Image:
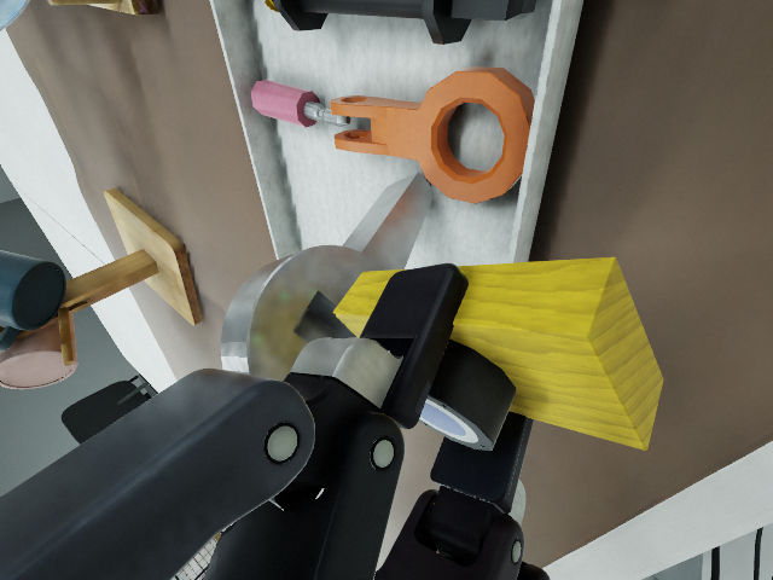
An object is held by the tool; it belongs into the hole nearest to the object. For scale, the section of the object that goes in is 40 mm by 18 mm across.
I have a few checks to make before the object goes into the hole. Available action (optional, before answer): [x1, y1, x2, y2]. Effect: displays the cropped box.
[170, 20, 640, 490]
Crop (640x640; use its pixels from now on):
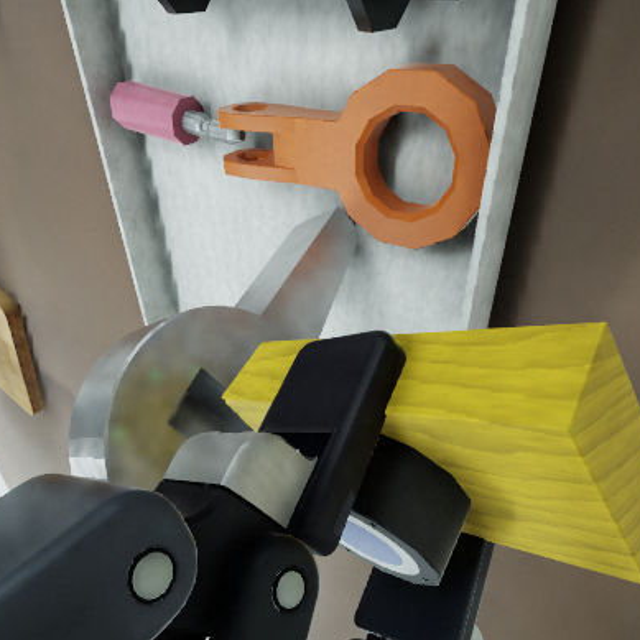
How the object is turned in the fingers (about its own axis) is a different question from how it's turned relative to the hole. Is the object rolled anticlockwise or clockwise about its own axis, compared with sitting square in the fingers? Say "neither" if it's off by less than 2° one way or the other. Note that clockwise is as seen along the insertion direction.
neither
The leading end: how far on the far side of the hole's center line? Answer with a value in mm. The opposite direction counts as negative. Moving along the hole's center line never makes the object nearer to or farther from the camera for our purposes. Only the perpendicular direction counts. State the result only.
0
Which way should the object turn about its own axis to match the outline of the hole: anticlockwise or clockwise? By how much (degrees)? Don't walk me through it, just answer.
3° anticlockwise
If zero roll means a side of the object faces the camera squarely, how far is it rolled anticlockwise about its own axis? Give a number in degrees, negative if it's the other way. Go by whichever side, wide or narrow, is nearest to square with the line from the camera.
-32
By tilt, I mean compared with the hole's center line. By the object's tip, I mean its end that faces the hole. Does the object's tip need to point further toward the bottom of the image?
Yes
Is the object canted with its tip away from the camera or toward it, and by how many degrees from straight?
Tip away from the camera, 2°
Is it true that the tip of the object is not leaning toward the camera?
Yes
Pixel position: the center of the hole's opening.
[235, 435]
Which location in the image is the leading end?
[290, 420]
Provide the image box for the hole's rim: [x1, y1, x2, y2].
[166, 366, 292, 499]
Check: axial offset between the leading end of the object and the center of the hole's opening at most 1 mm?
No
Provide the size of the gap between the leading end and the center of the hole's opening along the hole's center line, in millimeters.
23
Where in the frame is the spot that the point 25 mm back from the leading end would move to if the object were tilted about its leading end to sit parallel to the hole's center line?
[365, 415]
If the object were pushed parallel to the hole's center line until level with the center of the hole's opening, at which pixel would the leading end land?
[236, 423]
